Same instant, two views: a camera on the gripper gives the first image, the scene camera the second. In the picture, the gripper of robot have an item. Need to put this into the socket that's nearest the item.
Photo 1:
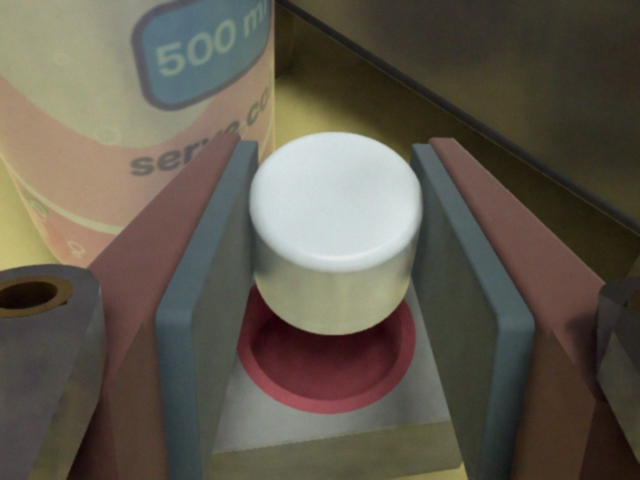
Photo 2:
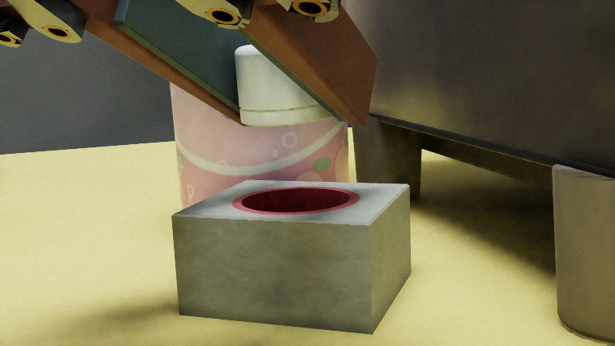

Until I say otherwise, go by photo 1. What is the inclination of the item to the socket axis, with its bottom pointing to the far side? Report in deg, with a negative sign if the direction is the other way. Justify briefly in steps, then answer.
Bottom at (332, 265)
20 mm back along its center line: (336, 191)
If it were straight, that would be at (338, 183)
The difference has a component of 7.7 px to the near side
At about 5.0 px/mm, that's 7.7 / 5.0 = 1.5 mm
Its tail end leans asin(1.5 / 20) = 4° that way, so its bottom points to the far side
Answer: 4
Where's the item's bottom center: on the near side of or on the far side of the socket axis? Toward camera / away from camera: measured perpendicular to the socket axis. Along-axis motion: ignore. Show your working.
Photo 1: bottom at (332, 265), socket at (325, 328)
Photo 2: bottom at (289, 117), socket at (296, 199)
Let g be the gap along the axis, d the offset away from photo 1's camera, and s the offset to the right in photo 1
s ≈ 0.3 mm
In photo 1 it looks 10.6 mm out along the axis: 0.52 g + 0.85 d = 10.6
In photo 2 it looks 22.4 mm out along the axis: 0.98 g + 0.18 d - 0.12 s = 22.4
Solving: g = 23.2 mm, d = -1.7 mm
Answer: near side
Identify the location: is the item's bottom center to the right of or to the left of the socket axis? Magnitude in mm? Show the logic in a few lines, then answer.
Bottom at (332, 265), socket at (325, 328)
Gap along the axis ≈ 23.3 mm
Pushed straight in, it lands at (326, 336)
Its miss has a component of 1.6 px right
Scale that way ≈ 5.05 px/mm
Offset = 1.6 / 5.05 = 0.3 mm
Answer: 0.3 mm right
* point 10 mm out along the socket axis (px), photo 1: (327, 300)
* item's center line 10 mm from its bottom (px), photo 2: (285, 80)
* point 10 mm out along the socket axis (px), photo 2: (294, 164)
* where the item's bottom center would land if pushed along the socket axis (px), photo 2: (293, 200)
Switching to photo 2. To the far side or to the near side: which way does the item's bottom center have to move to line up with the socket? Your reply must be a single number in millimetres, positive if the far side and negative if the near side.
1.6
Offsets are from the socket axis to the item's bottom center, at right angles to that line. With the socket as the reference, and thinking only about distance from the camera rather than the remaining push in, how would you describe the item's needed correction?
Further from the camera
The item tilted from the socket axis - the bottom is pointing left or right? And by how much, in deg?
3° right
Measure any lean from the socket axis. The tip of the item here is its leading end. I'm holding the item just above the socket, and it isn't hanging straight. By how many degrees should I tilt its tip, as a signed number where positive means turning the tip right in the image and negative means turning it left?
-3°
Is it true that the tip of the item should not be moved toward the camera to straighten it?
No
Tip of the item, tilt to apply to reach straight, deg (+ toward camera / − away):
3°
